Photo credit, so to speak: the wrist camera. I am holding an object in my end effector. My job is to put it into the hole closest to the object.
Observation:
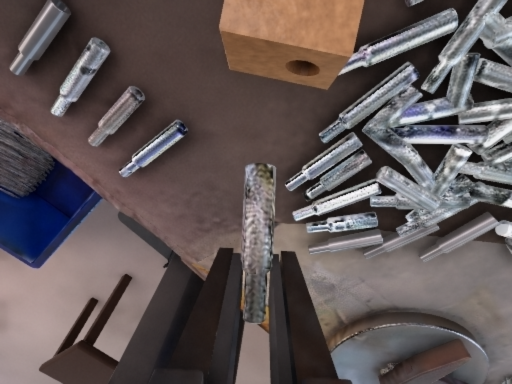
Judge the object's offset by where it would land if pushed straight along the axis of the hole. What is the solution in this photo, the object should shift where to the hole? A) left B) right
B
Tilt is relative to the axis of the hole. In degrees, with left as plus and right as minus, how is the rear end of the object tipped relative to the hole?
-9.5°
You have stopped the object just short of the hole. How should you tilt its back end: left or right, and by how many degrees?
Left, 9.5°
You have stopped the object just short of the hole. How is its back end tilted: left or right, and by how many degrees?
Right, 9.5°
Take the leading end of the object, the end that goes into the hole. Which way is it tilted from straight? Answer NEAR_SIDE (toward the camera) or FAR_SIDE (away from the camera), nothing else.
FAR_SIDE
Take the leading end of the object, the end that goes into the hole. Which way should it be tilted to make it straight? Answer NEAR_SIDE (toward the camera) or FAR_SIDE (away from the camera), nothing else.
NEAR_SIDE
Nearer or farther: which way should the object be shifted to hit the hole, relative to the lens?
Nearer
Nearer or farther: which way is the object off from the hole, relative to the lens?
Farther
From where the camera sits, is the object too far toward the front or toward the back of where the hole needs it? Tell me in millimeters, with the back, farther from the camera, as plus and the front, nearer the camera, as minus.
+1 mm
